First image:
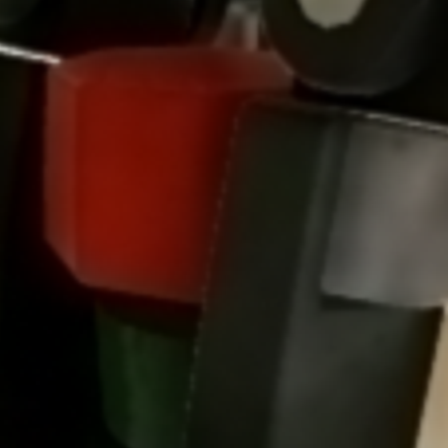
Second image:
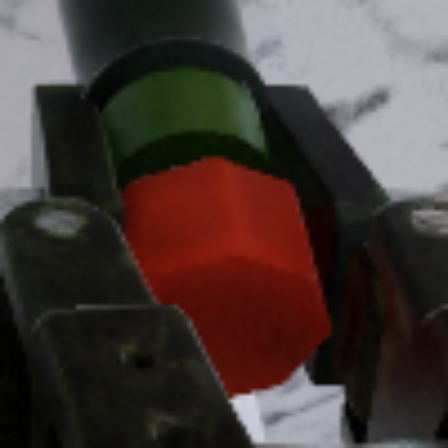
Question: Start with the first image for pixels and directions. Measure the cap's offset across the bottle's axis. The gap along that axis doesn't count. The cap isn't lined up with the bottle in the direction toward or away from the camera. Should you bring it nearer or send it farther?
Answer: Farther
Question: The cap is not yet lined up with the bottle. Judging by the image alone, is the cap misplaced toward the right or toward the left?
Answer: Toward the left
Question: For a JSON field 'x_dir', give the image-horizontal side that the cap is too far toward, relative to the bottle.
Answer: left
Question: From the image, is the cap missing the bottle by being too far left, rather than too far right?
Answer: Yes
